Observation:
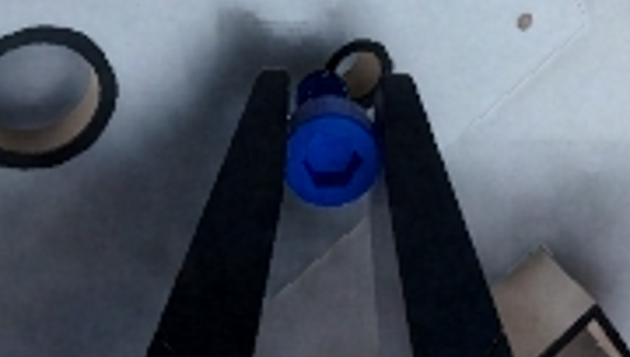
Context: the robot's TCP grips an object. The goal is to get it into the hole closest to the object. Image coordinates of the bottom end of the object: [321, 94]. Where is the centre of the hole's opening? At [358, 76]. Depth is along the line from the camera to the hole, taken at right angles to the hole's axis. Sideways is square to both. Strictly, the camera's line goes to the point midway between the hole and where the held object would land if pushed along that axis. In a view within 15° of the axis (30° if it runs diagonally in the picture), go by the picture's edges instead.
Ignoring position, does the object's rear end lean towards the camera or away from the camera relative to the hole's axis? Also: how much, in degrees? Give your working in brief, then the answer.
Leading end at [321, 94]
20 mm back along its center line: [327, 138]
If it were straight, that would be at [374, 154]
The difference has a component of 38.3 px towards the camera
At about 5.75 px/mm, that's 38.3 / 5.75 = 6.7 mm
Its rear end leans asin(6.7 / 20) = 20° that way, so its leading end points away from the camera
=> 20 degrees towards

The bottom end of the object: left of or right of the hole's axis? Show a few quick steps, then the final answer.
Leading end at [321, 94], hole at [358, 76]
Gap along the axis ≈ 2.6 mm
Pushed straight in, it lands at [315, 87]
Its miss has a component of 38.4 px left
Scale that way ≈ 6.27 px/mm
Offset = 38.4 / 6.27 = 6.1 mm
=> Left

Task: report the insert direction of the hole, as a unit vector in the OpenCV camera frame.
[-0.44, -0.31, 0.84]

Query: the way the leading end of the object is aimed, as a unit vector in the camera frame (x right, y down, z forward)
[-0.11, -0.18, 0.98]

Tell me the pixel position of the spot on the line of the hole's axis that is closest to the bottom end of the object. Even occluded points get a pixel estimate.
[364, 83]
